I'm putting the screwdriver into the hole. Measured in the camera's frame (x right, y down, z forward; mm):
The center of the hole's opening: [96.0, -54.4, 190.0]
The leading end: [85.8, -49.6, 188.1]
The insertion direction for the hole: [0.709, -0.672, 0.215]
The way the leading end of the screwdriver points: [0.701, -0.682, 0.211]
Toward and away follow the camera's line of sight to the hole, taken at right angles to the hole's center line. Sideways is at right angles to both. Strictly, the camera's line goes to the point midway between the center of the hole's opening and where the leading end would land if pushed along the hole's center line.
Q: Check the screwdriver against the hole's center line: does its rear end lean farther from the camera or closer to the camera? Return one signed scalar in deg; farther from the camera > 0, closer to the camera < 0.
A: 0

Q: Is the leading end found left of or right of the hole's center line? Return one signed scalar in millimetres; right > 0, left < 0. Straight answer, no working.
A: -3.6

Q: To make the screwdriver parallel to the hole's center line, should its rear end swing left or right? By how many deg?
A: left, 1°
